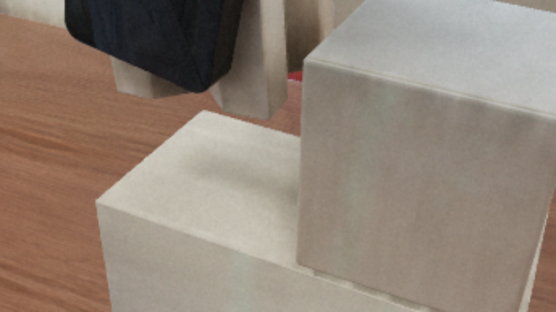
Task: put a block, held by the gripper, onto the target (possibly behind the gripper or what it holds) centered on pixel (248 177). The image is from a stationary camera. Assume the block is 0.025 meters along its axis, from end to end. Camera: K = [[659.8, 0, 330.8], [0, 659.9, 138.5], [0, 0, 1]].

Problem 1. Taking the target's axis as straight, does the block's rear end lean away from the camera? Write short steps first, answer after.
If it were straight, the block would be seen about 62° from end-on
It's seen about 66° from end-on
Its rear end leans 66 - 62 = 4° away from the camera, so its leading end points towards the camera
So: yes
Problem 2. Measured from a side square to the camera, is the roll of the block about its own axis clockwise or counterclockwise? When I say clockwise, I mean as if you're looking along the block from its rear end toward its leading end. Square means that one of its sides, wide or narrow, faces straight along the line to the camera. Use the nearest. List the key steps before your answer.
Across its leading end, its midline runs from [164, 60] to [306, 83]
Square to the camera, that would run from [149, 78] to [312, 64]
So it's rolled about 31° clockwise
So: clockwise
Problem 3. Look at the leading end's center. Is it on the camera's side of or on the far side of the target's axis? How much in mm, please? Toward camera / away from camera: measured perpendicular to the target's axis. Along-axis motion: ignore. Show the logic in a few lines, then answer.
Leading end at [232, 71], target at [248, 177]
Gap along the axis ≈ 14.6 mm
Pushed straight on, it lands at [233, 152]
Its miss has a component of 25.7 px away from the camera
Scale that way ≈ 3.73 px/mm
Offset = 25.7 / 3.73 = 6.9 mm
So: 6.9 mm to the far side
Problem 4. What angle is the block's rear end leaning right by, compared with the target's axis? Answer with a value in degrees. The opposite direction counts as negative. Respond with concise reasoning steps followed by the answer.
Leading end at [232, 71]
10 mm back along its center line: [226, 6]
If it were straight, that would be at [231, 8]
The difference has a component of 5.2 px left
At about 7.2 px/mm, that's 5.2 / 7.2 = 0.7 mm
Its rear end leans asin(0.7 / 10) = 4° that way, so its leading end points right
So: -4
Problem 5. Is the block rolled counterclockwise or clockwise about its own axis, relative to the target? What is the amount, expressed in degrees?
0°
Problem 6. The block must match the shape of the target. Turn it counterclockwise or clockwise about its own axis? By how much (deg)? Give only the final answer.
0°
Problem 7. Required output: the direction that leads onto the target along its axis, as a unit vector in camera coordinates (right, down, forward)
[-0.07, 0.83, 0.55]
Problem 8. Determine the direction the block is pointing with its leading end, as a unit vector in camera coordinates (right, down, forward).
[0.01, 0.86, 0.51]
